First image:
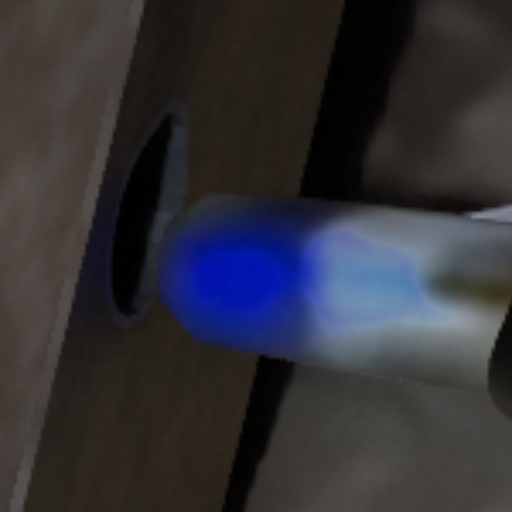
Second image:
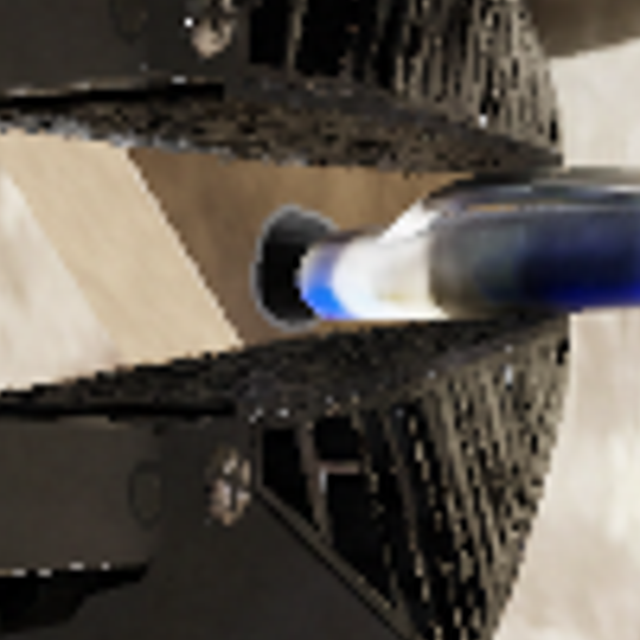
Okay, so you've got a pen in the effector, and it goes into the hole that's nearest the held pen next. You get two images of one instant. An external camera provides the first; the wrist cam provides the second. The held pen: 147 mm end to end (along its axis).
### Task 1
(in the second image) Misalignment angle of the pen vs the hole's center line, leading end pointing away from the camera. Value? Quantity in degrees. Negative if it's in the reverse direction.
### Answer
7

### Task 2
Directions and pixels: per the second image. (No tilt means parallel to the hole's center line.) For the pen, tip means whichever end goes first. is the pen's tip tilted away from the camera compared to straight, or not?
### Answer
yes

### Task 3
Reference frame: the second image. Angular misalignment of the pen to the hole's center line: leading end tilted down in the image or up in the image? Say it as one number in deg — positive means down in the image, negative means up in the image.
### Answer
0

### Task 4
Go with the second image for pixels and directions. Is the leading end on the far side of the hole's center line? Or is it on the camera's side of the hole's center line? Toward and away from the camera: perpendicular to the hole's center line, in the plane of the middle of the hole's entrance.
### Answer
far side

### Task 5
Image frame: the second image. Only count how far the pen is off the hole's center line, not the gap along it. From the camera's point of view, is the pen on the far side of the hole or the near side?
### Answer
The far side

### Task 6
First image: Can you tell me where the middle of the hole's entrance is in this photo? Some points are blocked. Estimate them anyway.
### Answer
(147, 222)

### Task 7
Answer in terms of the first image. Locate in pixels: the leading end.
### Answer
(176, 262)

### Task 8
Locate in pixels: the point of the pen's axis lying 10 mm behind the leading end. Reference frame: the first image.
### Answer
(356, 288)

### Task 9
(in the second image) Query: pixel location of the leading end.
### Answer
(327, 273)

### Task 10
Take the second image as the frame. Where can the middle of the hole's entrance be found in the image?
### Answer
(300, 270)

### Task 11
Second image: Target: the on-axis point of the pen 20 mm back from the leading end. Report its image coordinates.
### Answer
(439, 267)

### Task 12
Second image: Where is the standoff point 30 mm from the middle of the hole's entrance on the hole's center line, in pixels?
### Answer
(503, 262)

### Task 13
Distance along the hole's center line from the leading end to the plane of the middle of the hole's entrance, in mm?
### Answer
1.5 mm

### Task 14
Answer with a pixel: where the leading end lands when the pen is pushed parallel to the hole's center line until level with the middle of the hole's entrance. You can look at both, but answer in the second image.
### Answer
(318, 273)

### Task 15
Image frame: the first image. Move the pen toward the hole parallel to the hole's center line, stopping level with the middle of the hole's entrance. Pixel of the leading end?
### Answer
(148, 255)
